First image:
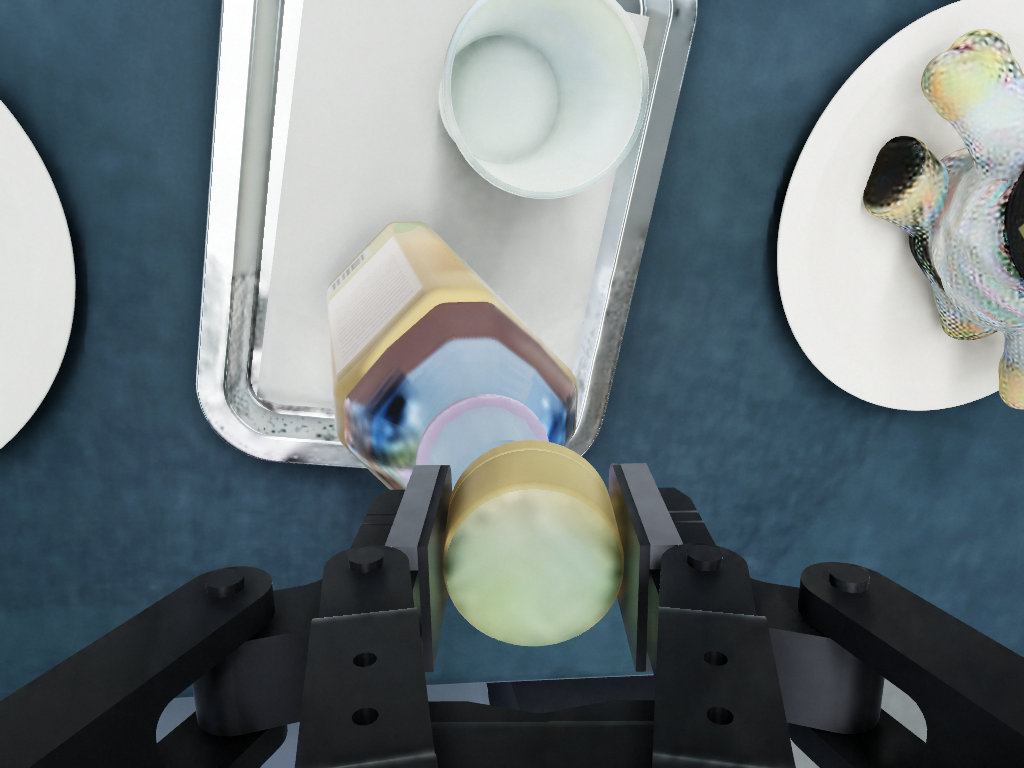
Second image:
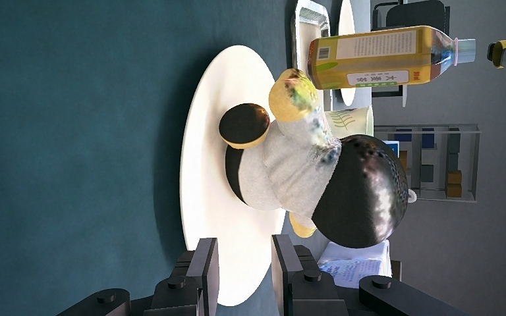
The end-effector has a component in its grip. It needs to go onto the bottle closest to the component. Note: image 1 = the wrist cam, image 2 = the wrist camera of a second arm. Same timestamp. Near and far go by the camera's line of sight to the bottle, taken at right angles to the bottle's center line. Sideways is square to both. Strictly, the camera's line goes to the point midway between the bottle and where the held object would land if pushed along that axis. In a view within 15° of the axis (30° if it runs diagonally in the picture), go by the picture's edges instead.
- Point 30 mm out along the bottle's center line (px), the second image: [502, 47]
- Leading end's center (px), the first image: [529, 515]
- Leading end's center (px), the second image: [497, 54]
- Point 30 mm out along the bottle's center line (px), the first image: [532, 562]
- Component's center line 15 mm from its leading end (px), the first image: [531, 553]
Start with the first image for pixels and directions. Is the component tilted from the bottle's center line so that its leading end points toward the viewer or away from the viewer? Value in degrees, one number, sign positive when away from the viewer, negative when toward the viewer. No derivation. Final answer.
7
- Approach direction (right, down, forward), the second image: [-0.92, -0.02, 0.39]
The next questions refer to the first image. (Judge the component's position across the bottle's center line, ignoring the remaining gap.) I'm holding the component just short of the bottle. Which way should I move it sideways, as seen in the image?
Left.
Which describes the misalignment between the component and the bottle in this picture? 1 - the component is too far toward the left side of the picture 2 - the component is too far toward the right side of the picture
2
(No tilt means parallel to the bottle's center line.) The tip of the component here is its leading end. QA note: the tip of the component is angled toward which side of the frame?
Right
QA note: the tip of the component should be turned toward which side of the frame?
Left
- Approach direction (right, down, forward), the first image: [-0.22, -0.31, 0.93]
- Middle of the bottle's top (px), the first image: [501, 494]
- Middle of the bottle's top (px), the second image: [474, 50]
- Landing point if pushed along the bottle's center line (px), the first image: [503, 464]
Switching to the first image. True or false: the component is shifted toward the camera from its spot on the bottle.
True
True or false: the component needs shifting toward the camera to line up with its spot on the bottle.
False
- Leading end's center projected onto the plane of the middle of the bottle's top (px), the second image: [473, 56]
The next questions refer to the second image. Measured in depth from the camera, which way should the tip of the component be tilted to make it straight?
Away from the camera
